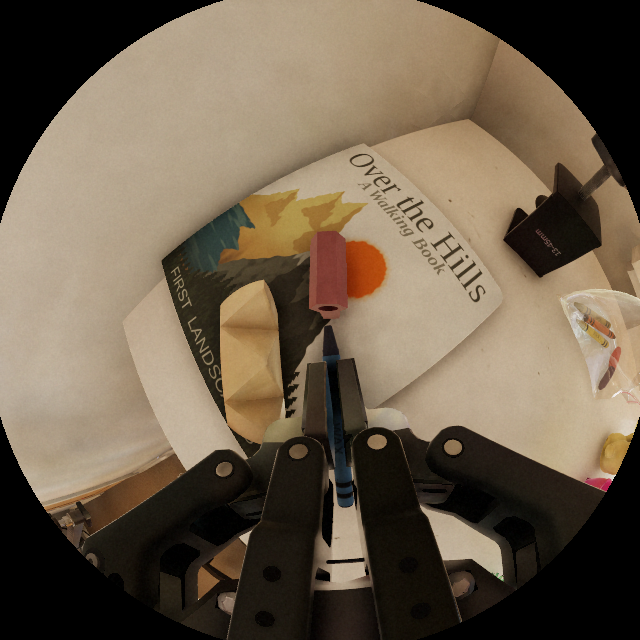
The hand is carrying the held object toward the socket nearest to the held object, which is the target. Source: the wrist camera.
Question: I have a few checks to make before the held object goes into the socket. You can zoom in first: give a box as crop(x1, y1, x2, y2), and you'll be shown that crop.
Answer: crop(270, 270, 400, 400)
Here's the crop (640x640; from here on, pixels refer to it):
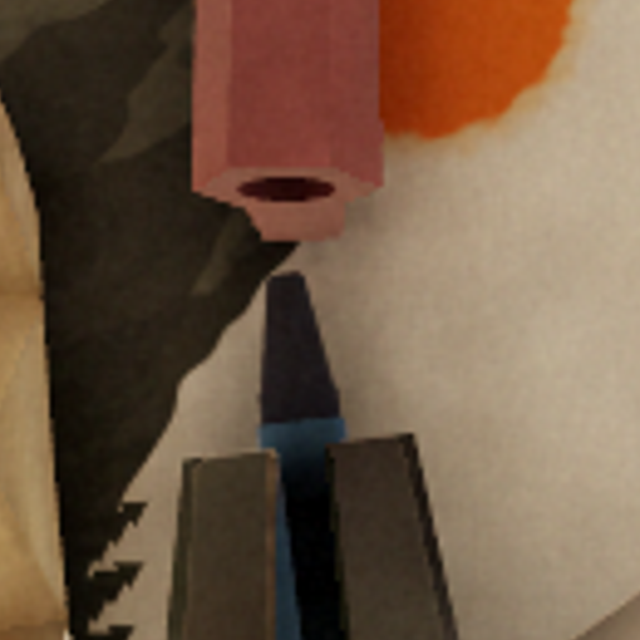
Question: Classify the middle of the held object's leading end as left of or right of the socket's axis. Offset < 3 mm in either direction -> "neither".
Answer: neither
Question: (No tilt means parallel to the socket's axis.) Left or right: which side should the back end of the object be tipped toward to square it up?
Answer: Left
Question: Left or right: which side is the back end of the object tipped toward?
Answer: Right
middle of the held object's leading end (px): [284, 274]
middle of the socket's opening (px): [286, 189]
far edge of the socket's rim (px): [286, 201]
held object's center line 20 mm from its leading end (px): [309, 502]
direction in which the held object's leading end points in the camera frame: [-0.10, -0.98, 0.19]
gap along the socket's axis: 7.3 mm
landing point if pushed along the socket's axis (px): [284, 194]
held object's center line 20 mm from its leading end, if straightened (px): [283, 503]
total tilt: 6 degrees
